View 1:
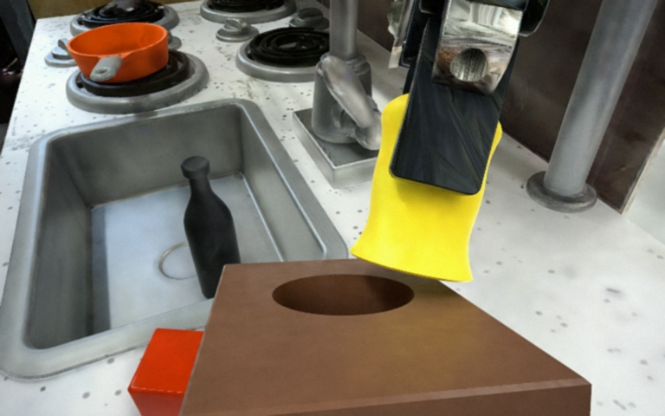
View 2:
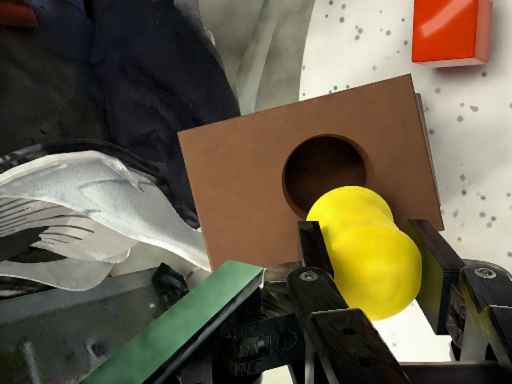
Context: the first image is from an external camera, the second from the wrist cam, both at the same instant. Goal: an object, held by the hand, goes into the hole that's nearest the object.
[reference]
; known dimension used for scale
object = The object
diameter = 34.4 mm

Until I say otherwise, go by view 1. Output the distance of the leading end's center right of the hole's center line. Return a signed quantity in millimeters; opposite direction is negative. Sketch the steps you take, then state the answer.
Leading end at (409, 265), hole at (342, 291)
Gap along the axis ≈ 5.2 mm
Pushed straight in, it lands at (409, 284)
Its miss has a component of 66.2 px right
Scale that way ≈ 3.69 px/mm
Offset = 66.2 / 3.69 = 17.9 mm
Answer: 17.9
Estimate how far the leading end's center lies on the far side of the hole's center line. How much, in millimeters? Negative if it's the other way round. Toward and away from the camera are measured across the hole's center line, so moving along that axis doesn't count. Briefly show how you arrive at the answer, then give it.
Leading end at (409, 265), hole at (342, 291)
Gap along the axis ≈ 5.2 mm
Pushed straight in, it lands at (409, 284)
Its miss has a component of 8.7 px farther from the camera
Scale that way ≈ 1.02 px/mm
Offset = 8.7 / 1.02 = 8.5 mm
Answer: 8.5
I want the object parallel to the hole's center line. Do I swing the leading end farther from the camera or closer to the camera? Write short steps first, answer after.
If it were straight, the object would be seen about 77° from end-on
It's seen about 83° from end-on
Its tail end leans 83 - 77 = 6° farther from the camera, so its leading end points closer to the camera
Answer: Farther
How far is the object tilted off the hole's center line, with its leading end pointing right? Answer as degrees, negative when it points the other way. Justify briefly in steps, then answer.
Leading end at (409, 265)
20 mm back along its center line: (424, 195)
If it were straight, that would be at (410, 194)
The difference has a component of 15.3 px right
At about 3.68 px/mm, that's 15.3 / 3.68 = 4.2 mm
Its tail end leans asin(4.2 / 20) = 12° that way, so its leading end points left
Answer: -12
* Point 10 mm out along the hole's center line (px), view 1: (342, 254)
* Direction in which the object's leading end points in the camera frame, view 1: [-0.21, 0.98, 0.03]
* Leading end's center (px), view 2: (349, 227)
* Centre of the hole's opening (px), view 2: (328, 180)
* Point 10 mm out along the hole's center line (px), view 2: (329, 182)
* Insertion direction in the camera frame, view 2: [0.10, -0.08, 0.99]
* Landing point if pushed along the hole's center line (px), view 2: (347, 225)
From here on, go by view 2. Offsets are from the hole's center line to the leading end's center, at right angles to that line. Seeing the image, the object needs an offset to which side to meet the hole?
The left
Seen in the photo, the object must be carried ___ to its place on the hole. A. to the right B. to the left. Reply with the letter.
B
